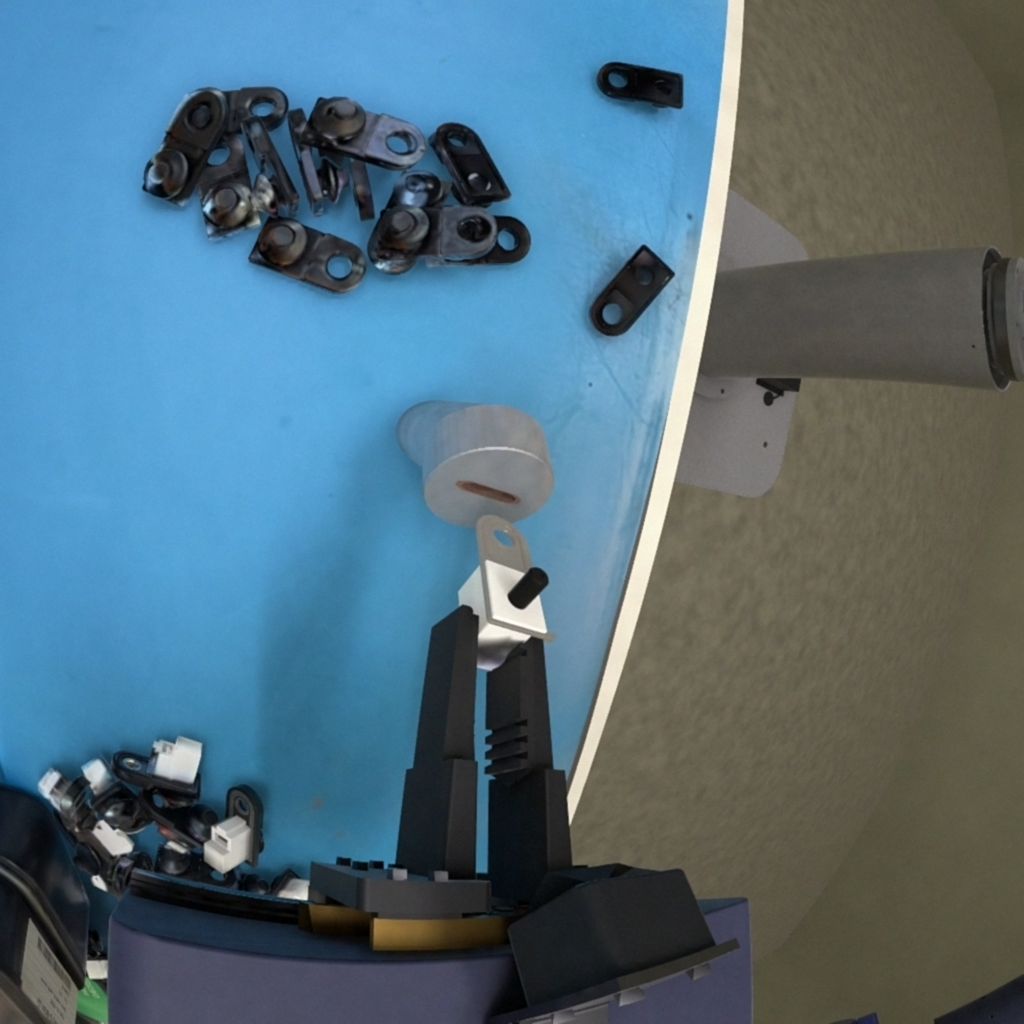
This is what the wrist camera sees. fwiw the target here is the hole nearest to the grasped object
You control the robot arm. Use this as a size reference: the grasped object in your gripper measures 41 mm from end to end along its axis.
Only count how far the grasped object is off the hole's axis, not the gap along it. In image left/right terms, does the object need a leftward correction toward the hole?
Yes
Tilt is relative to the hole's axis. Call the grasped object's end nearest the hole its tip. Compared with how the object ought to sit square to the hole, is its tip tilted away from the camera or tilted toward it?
Away from the camera
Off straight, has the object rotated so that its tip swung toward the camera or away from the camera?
Away from the camera
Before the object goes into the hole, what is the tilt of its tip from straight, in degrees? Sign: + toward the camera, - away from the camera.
-16°
